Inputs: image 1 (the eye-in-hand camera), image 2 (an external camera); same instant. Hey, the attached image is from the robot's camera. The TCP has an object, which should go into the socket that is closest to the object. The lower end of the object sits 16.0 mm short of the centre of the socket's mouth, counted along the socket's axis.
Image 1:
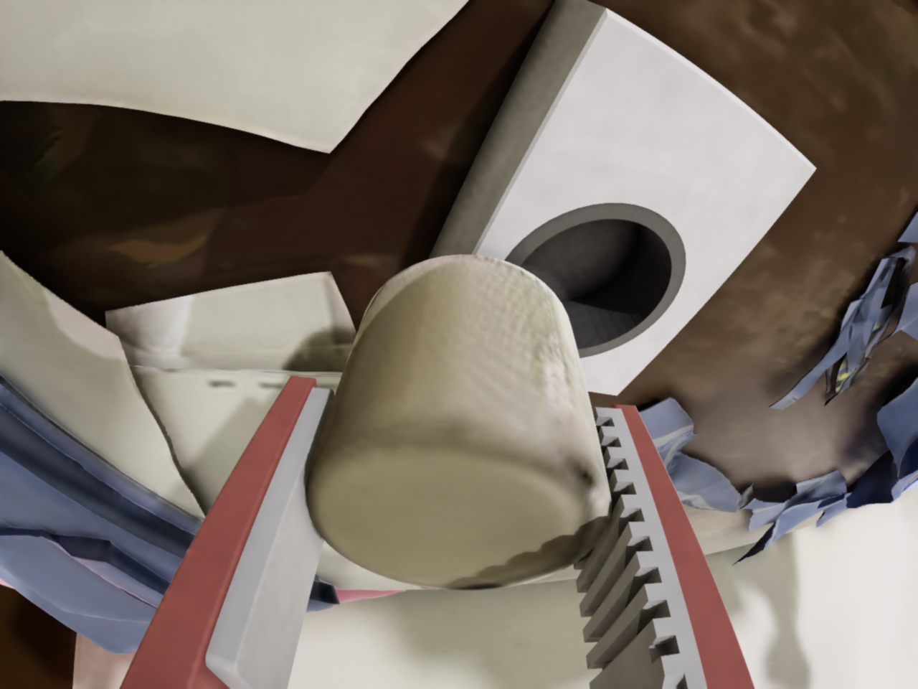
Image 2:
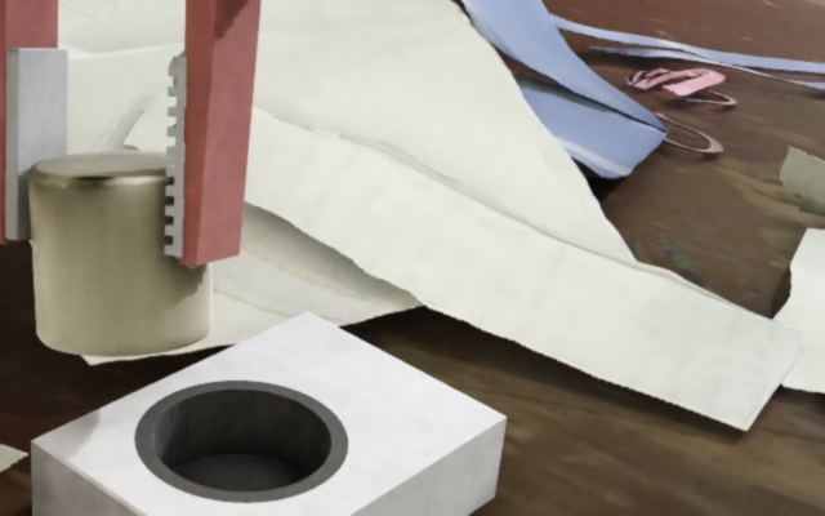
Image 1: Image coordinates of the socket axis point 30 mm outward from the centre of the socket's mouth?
(640, 404)
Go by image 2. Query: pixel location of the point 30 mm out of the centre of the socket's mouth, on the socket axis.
(249, 318)
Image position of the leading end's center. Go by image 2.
(126, 333)
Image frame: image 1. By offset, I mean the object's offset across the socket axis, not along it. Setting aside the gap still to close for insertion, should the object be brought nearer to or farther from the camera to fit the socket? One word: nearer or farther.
farther
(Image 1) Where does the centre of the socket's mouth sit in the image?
(592, 292)
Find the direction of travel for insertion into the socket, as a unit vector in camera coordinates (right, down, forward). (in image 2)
[-0.10, 0.88, 0.46]
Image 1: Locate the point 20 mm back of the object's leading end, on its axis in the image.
(461, 429)
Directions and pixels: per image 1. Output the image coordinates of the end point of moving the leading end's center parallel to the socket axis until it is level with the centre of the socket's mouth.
(456, 287)
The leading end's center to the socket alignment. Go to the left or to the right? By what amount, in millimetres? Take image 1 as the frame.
27 mm right
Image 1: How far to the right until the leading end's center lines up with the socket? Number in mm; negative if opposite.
27
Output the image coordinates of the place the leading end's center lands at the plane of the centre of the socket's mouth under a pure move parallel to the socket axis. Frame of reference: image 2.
(125, 394)
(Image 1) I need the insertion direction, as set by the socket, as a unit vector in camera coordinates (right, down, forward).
[-0.12, -0.75, 0.65]
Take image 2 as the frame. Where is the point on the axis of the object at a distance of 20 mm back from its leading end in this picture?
(122, 244)
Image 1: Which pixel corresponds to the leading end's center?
(466, 346)
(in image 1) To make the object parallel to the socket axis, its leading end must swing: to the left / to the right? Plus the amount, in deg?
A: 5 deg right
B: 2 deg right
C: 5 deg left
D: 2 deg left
C
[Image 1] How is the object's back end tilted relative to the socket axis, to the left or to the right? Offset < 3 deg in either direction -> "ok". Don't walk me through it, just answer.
Left
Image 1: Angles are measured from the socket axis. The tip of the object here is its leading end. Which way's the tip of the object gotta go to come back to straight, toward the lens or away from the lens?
Toward
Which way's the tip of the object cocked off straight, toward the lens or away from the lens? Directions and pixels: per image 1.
Away
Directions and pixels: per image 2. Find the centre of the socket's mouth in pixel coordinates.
(242, 437)
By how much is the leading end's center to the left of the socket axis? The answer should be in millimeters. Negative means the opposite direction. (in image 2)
26
